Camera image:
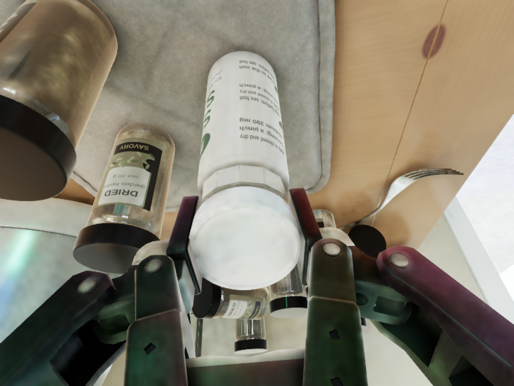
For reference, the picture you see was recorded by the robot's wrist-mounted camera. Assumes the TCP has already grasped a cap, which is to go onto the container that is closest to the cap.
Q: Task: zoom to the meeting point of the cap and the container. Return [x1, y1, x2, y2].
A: [160, 130, 340, 310]
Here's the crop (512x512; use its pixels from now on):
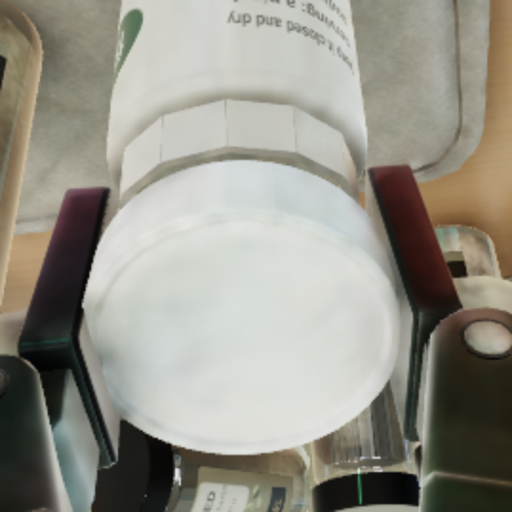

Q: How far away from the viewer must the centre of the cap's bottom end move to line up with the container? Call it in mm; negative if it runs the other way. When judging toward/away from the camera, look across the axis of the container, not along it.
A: -0.4

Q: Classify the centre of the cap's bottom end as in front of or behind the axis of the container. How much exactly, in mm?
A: Behind, 0.4 mm

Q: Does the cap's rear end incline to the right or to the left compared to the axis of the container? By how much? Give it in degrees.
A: 0°

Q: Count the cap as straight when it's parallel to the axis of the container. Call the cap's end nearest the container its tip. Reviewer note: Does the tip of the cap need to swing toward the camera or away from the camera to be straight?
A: The tip needs to swing 23° toward the camera.

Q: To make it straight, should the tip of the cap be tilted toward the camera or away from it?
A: The tip should be tilted 23° toward the camera.

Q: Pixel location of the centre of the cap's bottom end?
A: (242, 287)

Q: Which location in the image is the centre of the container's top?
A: (238, 220)

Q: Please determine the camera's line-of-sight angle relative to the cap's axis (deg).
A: 38°

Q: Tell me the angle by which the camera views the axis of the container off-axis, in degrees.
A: 57°

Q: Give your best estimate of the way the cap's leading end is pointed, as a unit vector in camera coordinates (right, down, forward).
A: [-0.05, -0.51, 0.86]

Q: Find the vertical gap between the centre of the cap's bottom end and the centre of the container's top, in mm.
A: 10.9 mm

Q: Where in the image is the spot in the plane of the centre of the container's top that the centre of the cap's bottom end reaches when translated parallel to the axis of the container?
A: (240, 222)
